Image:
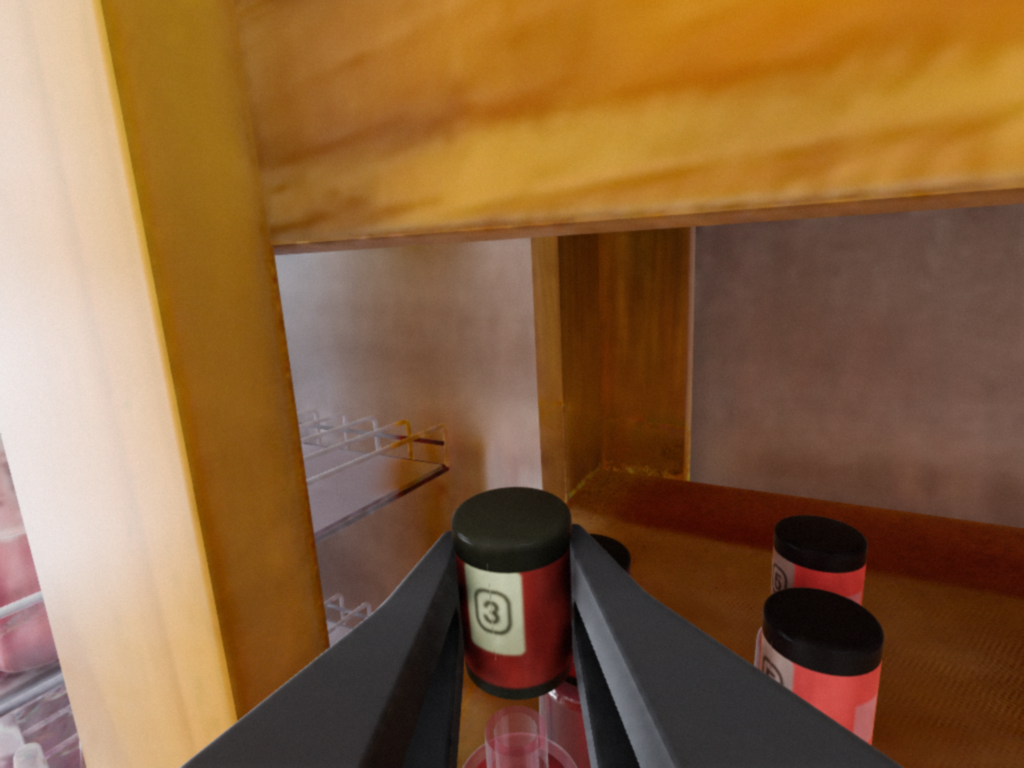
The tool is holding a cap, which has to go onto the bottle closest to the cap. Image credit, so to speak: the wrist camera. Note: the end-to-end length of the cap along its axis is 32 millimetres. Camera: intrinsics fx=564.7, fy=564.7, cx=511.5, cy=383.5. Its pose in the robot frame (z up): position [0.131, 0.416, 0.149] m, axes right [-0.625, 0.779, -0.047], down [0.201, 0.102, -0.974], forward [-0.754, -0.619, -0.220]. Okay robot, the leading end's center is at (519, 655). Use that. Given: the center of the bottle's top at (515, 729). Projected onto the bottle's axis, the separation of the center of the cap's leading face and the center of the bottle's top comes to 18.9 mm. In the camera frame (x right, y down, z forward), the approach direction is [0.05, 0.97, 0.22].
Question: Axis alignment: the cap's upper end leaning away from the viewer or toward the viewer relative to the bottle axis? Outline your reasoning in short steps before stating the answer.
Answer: Leading end at (519, 655)
30 mm back along its center line: (511, 520)
If it were straight, that would be at (512, 516)
The difference has a component of 4.0 px toward the viewer
At about 2.44 px/mm, that's 4.0 / 2.44 = 1.6 mm
Its upper end leans asin(1.6 / 30) = 3° that way, so its leading end points away from the viewer
Answer: toward
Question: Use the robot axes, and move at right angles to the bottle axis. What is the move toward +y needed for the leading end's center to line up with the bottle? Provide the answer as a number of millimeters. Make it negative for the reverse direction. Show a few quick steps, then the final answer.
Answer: Move to the right ≈ -1.5 mm, along [-0.65, 0.76, 0.00]
Move away from the viewer ≈ 1.5 mm, along [-0.76, -0.65, 0.00]
y: -1.5 × 0.76 + 1.5 × -0.65 = -2.1 mm
Answer: -2.1
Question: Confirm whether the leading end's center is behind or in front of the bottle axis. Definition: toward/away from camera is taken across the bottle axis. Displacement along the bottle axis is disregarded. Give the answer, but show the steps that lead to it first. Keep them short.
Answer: Leading end at (519, 655), bottle at (515, 729)
Gap along the axis ≈ 18.9 mm
Pushed straight on, it lands at (523, 735)
Its miss has a component of 6.0 px toward the viewer
Scale that way ≈ 3.97 px/mm
Offset = 6.0 / 3.97 = 1.5 mm
Answer: in front
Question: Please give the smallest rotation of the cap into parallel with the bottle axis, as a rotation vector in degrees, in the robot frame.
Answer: [2, -3, 0]
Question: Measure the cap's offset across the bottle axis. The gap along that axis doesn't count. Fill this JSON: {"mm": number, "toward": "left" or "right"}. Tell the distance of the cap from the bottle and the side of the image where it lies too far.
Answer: {"mm": 1.5, "toward": "right"}
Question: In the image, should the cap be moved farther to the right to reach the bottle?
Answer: No
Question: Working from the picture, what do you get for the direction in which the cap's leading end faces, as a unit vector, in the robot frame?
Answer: [-0.05, -0.03, -1.00]
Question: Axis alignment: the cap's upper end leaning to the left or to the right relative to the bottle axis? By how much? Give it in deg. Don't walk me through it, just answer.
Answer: 0°
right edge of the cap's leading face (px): (573, 651)
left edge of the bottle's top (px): (484, 731)
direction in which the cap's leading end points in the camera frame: [0.05, 0.96, 0.27]
